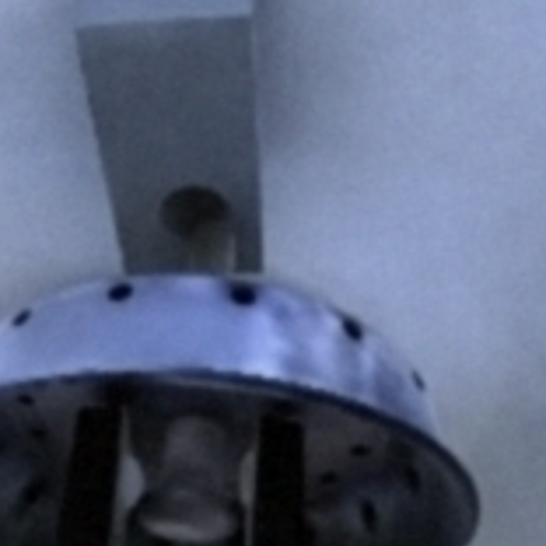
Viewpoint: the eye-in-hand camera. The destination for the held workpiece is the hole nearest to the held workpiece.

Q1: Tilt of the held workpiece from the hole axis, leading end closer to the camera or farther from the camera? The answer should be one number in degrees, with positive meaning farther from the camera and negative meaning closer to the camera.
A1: -1.3

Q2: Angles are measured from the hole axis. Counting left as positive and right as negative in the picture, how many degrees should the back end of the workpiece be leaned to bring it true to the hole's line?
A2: -2.0°

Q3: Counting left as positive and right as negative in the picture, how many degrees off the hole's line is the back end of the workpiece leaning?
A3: 2.0°

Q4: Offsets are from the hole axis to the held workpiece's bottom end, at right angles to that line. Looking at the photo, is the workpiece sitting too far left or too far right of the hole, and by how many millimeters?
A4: Too far right, 3.7 mm

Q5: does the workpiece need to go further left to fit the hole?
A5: yes

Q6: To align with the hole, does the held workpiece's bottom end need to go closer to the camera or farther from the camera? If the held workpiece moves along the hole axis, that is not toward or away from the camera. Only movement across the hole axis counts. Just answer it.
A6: Closer

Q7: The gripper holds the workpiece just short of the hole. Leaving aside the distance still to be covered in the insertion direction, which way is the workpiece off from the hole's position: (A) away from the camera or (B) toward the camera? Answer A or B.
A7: A
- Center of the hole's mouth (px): (195, 214)
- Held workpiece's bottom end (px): (214, 231)
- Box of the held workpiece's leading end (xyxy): [193, 216, 234, 246]
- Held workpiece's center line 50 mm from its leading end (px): (192, 467)
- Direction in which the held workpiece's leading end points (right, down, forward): [0.10, -0.75, 0.66]
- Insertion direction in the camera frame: [0.07, -0.73, 0.68]
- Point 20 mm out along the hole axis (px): (190, 292)
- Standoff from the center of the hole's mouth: 2.3 mm
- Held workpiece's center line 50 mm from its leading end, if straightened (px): (204, 464)
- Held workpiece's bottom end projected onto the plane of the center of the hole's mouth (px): (214, 223)
